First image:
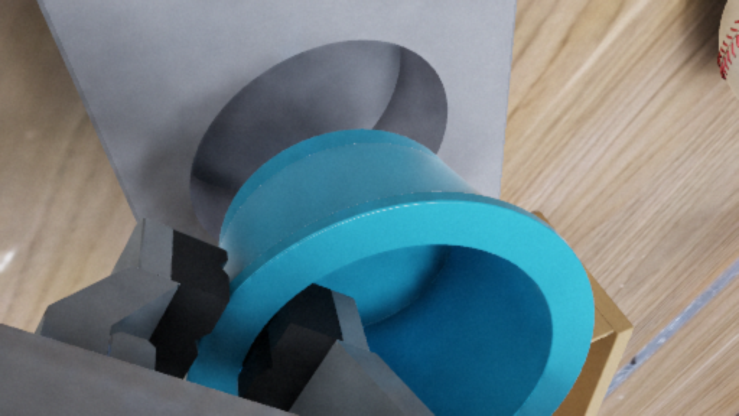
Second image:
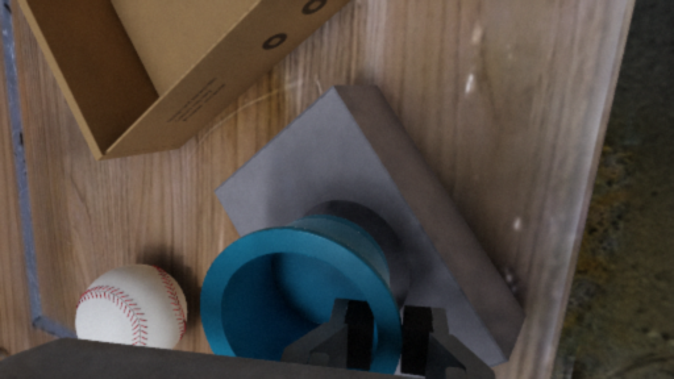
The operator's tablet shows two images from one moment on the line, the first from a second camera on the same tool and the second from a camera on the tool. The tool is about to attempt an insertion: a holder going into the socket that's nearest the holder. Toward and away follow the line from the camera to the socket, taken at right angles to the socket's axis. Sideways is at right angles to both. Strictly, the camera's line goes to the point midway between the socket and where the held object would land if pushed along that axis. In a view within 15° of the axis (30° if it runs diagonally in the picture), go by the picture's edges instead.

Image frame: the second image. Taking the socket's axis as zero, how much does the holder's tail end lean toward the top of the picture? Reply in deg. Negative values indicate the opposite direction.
-14
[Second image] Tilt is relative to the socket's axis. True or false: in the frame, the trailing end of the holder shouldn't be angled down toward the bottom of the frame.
True
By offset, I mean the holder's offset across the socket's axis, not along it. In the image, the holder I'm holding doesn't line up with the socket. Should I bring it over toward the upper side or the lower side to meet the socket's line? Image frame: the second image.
lower
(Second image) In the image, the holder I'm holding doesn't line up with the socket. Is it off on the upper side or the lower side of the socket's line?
upper
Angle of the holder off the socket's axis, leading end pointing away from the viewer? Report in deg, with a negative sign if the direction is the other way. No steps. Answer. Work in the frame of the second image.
8
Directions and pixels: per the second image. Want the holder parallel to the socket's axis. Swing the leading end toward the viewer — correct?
Yes
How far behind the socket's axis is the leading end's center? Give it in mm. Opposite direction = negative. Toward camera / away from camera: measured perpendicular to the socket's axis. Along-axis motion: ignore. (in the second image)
-5.3
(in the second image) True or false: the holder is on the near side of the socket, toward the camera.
True
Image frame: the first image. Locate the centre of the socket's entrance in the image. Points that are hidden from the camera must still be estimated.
[325, 158]
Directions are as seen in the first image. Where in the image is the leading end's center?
[344, 238]
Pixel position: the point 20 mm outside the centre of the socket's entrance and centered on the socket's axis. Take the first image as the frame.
[361, 217]
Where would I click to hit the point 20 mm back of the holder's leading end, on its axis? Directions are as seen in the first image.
[367, 297]
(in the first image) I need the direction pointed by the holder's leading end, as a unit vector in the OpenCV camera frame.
[-0.26, -0.55, 0.79]
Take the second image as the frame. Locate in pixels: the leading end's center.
[327, 272]
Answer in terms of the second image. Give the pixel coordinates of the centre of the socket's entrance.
[345, 266]
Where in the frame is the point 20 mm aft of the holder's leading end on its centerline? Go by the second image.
[314, 295]
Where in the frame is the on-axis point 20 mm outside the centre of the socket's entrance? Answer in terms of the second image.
[324, 280]
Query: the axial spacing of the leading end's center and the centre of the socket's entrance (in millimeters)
21.8
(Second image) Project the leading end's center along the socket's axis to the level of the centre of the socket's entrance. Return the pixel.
[351, 257]
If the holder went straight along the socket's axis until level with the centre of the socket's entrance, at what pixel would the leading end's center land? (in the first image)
[306, 173]
